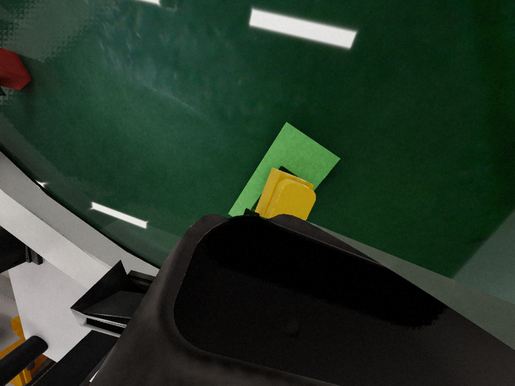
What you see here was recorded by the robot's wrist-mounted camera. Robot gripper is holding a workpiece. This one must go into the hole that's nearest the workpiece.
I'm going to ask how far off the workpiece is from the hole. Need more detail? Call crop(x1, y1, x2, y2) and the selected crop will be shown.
crop(200, 120, 330, 250)
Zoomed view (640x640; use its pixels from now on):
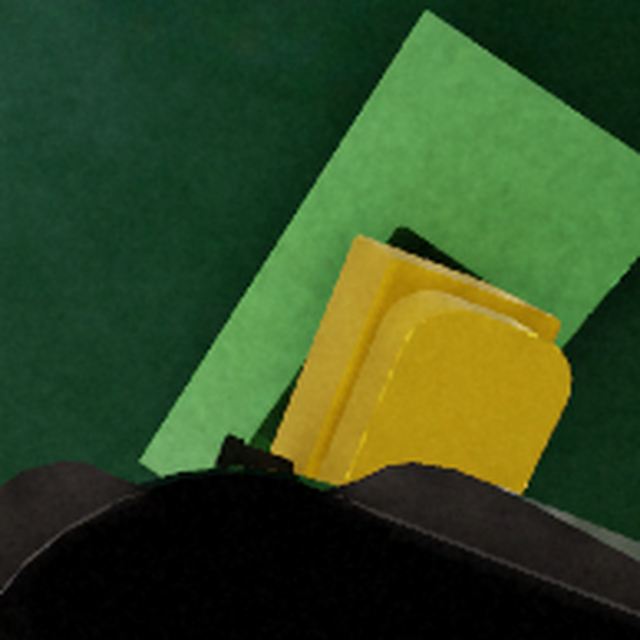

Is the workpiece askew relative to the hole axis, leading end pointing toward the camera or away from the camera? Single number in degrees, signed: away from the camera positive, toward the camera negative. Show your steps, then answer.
Leading end at (367, 393)
30 mm back along its center line: (395, 443)
If it were straight, that would be at (355, 444)
The difference has a component of 7.9 px toward the camera
At about 5.08 px/mm, that's 7.9 / 5.08 = 1.6 mm
Its rear end leans asin(1.6 / 30) = 3° that way, so its leading end points away from the camera
So: +3

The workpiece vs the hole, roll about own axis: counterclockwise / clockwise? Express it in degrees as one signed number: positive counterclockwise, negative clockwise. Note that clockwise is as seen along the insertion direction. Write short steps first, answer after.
Across its leading end, its midline runs from (315, 517) to (423, 258)
Matched to the hole, that would run from (290, 506) to (450, 272)
So it's rolled about 12° counterclockwise
So: +12

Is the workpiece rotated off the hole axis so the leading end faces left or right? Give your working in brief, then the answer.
Leading end at (367, 393)
30 mm back along its center line: (395, 443)
If it were straight, that would be at (355, 444)
The difference has a component of 38.4 px right
At about 5.52 px/mm, that's 38.4 / 5.52 = 7.0 mm
Its rear end leans asin(7.0 / 30) = 13° that way, so its leading end points left
So: left
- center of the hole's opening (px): (379, 390)
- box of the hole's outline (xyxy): [239, 222, 537, 537]
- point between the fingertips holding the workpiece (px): (354, 519)
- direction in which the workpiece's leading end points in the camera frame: [-0.06, -0.26, 0.96]
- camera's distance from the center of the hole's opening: 17.6 cm
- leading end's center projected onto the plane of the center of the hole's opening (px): (370, 382)
